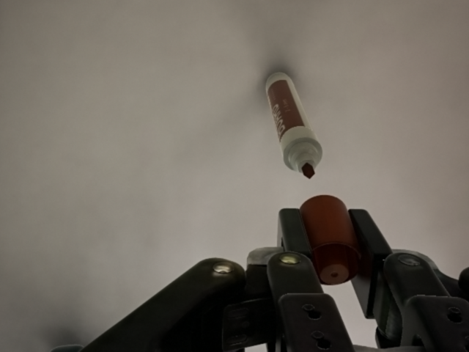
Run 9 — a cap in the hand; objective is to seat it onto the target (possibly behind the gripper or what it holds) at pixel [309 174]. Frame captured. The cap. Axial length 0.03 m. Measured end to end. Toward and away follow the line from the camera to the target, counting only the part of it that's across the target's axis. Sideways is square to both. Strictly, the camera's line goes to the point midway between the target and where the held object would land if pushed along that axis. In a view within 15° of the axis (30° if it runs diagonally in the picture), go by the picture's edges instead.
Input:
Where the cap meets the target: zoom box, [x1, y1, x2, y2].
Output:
[250, 150, 410, 310]
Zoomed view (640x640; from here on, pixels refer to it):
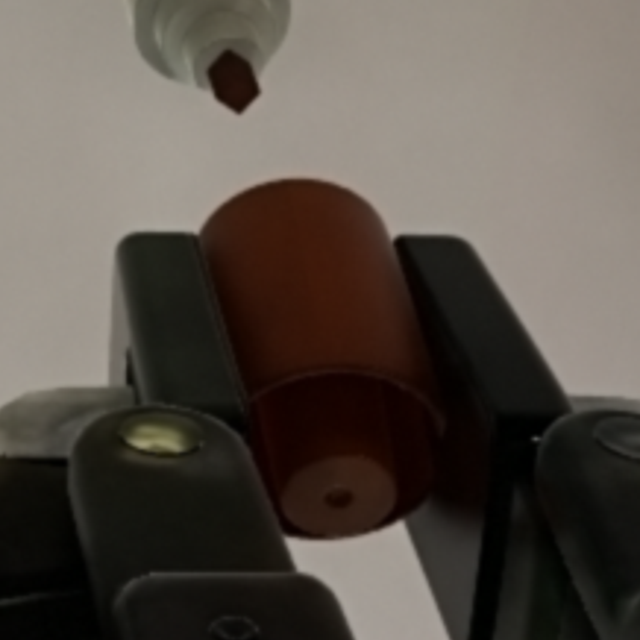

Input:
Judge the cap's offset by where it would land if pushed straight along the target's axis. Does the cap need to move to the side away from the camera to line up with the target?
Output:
No

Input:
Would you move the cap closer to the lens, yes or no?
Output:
Yes

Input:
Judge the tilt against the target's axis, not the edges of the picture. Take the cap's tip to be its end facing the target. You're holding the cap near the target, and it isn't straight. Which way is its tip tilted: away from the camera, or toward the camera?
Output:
toward

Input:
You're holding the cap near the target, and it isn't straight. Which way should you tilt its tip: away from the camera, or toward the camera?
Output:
away

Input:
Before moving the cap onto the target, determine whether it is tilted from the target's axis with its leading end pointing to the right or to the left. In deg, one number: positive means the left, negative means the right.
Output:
-4.7
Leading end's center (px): (290,256)
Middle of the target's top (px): (238,96)
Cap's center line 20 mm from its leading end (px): (320,406)
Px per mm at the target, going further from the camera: 8.2
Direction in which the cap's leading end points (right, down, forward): [0.03, -0.55, 0.83]

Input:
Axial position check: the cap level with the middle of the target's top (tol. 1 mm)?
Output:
No
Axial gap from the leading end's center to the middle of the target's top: 26.5 mm
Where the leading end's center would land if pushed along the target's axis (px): (240,110)
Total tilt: 4.9°
